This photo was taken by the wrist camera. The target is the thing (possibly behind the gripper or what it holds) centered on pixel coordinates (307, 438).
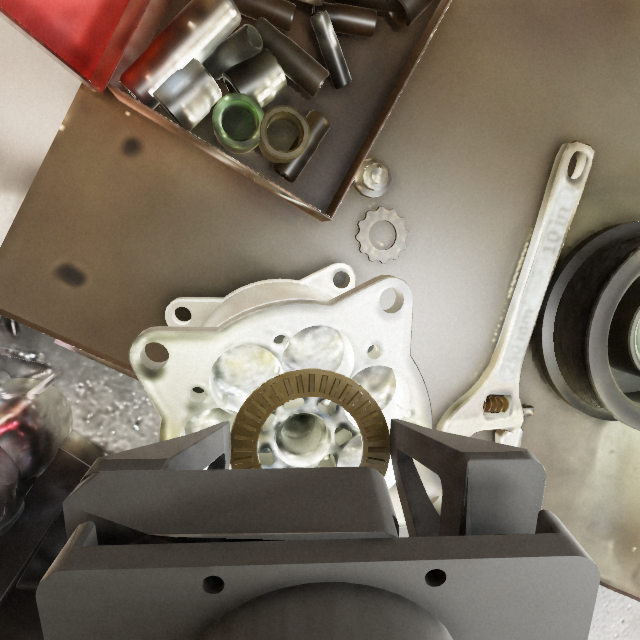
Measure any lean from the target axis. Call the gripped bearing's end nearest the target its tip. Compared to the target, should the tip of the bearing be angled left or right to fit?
Left.
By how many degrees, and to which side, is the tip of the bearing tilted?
6° to the right
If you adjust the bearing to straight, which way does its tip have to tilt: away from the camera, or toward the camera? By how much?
Toward the camera, 8 degrees
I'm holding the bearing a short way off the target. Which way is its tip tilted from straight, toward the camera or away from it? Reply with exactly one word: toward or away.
away
